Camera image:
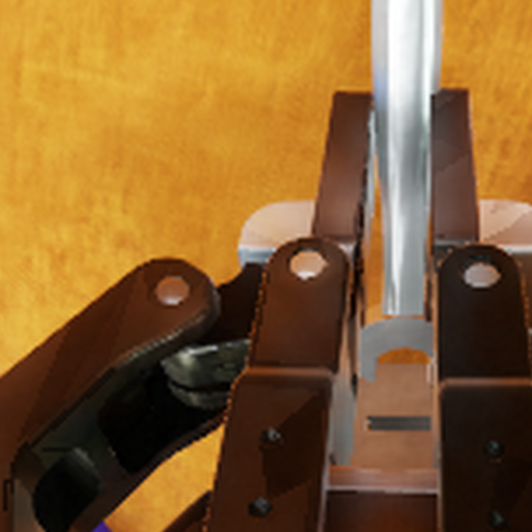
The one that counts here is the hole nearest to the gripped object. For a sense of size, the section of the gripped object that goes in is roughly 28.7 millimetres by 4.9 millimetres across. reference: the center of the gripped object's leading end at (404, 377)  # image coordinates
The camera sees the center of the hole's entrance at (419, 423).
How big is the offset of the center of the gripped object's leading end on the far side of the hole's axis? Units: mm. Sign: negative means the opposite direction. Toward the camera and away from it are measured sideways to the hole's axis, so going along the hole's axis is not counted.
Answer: -9
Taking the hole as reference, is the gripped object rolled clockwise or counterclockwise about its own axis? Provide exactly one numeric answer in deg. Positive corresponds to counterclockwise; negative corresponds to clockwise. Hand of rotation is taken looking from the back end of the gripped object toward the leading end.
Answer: 3.2
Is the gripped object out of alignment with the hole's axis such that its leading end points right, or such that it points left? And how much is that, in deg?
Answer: left, 1.3°
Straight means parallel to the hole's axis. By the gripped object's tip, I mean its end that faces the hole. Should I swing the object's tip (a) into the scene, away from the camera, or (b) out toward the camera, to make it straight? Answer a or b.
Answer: b
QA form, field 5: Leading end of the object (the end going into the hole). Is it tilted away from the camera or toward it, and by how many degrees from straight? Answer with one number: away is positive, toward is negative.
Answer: 8.2°
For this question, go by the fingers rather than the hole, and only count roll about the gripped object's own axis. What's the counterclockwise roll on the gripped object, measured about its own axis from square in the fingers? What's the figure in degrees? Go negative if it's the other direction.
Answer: 2.6
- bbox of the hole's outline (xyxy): [365, 415, 473, 431]
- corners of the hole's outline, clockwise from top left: (366, 415), (473, 415), (473, 431), (365, 430)
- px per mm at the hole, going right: 3.7
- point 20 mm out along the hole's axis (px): (419, 375)
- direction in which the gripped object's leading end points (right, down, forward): [0.00, 0.81, 0.59]
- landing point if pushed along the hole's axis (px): (406, 450)
